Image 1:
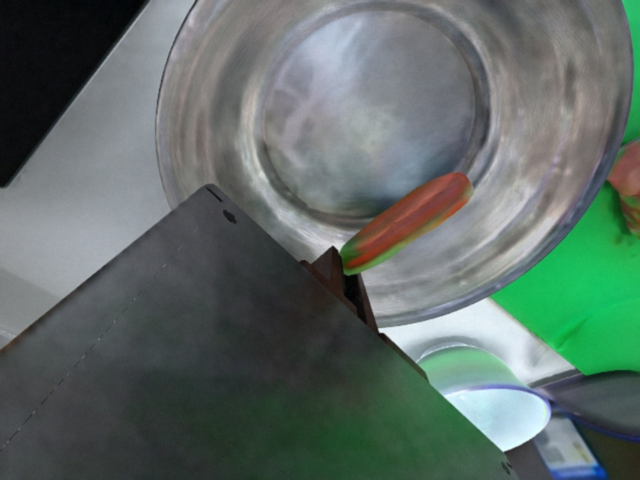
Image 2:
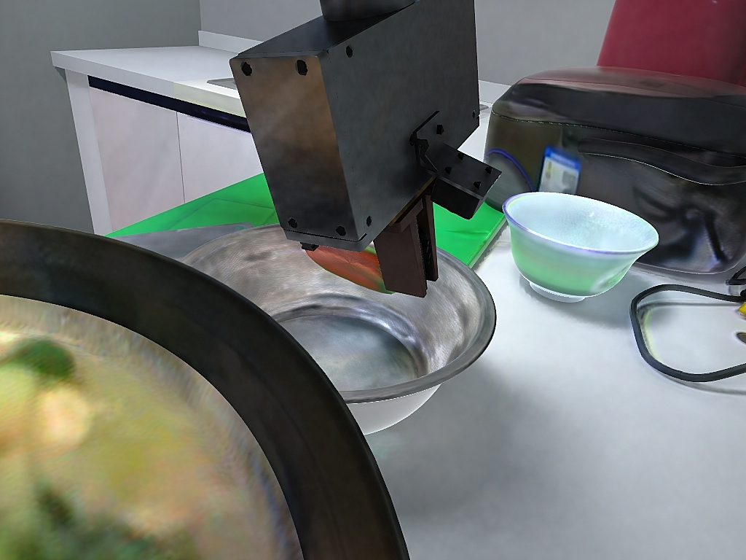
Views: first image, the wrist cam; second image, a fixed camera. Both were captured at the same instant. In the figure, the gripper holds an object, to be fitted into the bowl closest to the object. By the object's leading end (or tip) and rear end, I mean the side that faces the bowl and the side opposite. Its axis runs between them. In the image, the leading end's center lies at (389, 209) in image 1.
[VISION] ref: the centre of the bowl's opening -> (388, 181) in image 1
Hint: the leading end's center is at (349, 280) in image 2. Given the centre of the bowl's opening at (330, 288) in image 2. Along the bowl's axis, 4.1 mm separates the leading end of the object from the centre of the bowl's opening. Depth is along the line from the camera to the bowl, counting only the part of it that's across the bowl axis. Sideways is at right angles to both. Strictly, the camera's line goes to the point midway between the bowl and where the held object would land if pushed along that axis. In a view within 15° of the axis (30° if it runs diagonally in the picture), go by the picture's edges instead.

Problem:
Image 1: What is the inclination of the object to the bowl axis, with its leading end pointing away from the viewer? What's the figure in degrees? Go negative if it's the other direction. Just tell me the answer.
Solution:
-4

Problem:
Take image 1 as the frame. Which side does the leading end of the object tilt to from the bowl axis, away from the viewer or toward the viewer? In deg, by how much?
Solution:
4° toward

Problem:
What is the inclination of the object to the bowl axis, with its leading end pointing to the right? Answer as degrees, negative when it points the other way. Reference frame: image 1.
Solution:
5

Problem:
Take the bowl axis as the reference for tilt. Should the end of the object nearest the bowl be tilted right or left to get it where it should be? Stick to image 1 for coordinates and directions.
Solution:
left

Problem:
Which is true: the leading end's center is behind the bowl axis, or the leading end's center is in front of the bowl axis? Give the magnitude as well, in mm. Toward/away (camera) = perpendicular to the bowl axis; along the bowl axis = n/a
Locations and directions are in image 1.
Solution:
13.0 mm behind

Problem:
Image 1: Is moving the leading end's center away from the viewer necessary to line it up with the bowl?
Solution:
no

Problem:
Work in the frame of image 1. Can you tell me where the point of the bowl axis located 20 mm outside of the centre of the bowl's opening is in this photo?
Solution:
(396, 203)

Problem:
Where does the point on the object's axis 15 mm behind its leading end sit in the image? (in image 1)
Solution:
(394, 229)

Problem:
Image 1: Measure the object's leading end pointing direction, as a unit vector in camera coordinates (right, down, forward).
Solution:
[-0.01, -0.69, 0.72]

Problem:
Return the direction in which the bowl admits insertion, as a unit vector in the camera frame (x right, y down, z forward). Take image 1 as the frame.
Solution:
[-0.05, -0.61, 0.79]

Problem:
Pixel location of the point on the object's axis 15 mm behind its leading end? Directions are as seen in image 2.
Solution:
(353, 261)

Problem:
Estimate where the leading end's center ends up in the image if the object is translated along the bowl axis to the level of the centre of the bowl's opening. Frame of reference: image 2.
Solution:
(349, 285)

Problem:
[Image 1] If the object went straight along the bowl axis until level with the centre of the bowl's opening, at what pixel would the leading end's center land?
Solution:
(388, 205)

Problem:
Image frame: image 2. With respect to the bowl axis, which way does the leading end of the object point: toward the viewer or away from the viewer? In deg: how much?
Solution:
1° away
